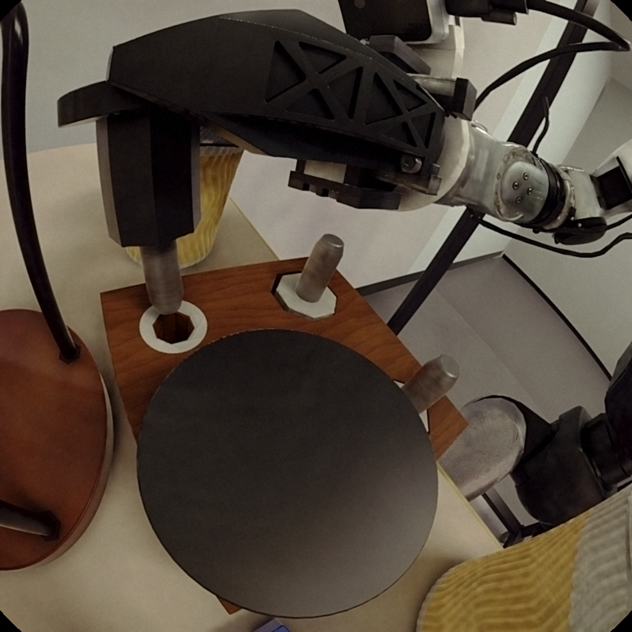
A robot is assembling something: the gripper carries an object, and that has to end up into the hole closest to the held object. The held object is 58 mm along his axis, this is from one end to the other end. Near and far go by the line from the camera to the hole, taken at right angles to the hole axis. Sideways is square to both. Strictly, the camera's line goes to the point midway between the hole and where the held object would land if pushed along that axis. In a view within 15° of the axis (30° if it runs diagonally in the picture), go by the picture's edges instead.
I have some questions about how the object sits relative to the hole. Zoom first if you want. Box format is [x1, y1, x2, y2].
[80, 150, 270, 340]
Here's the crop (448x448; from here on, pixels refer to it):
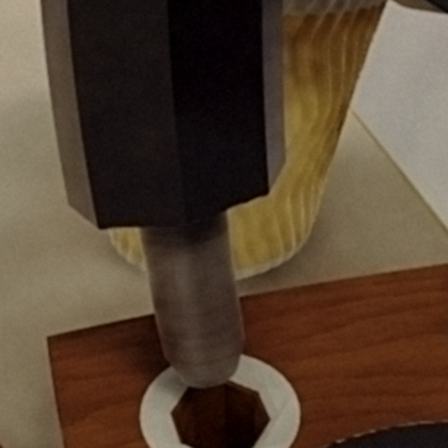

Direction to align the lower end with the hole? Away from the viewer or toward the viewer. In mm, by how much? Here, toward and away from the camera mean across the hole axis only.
3.1 mm toward

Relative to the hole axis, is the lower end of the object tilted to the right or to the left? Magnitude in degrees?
9° right

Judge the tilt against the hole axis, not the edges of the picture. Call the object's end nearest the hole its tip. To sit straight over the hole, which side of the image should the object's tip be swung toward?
Left

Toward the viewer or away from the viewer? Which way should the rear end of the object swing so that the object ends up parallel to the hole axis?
Toward

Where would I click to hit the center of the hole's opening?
[220, 411]

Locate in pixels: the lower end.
[209, 370]

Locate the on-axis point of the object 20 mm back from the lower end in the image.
[182, 218]

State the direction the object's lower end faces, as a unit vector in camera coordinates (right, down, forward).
[-0.12, 0.79, 0.61]

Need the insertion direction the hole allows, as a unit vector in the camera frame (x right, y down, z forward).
[-0.33, 0.67, 0.67]

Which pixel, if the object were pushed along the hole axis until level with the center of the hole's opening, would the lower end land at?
[210, 392]
